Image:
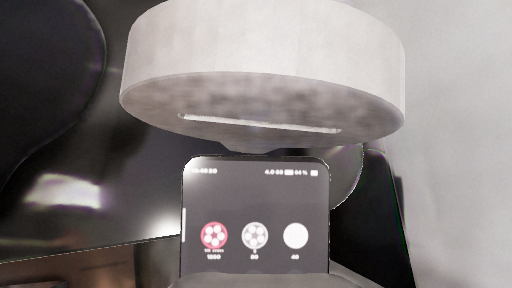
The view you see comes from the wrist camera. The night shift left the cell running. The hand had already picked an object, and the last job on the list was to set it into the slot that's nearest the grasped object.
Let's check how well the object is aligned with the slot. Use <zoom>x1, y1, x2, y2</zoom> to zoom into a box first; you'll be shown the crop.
<zoom>110, 18, 380, 288</zoom>
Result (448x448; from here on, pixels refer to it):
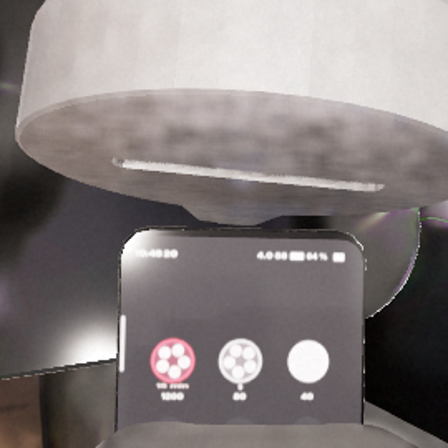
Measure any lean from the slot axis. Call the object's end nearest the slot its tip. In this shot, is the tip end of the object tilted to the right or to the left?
It's tilted to the left.
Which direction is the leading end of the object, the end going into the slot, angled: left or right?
left
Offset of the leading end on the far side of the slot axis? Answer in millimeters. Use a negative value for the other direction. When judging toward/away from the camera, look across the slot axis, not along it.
+17
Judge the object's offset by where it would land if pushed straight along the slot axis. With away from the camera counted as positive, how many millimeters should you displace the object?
-17 mm
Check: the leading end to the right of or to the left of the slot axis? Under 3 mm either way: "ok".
ok
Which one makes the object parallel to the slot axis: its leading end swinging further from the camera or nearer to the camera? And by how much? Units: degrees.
further, 8°
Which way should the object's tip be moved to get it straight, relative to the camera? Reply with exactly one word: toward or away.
away
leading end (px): [244, 227]
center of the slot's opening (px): [249, 175]
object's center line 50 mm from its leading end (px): [240, 397]
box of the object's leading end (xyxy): [134, 224, 354, 230]
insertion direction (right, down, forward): [0.08, -0.98, 0.18]
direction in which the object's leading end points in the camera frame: [0.02, -1.00, 0.04]
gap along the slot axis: 12 mm
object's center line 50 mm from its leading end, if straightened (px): [231, 402]
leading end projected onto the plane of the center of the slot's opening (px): [247, 189]
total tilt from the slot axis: 9°
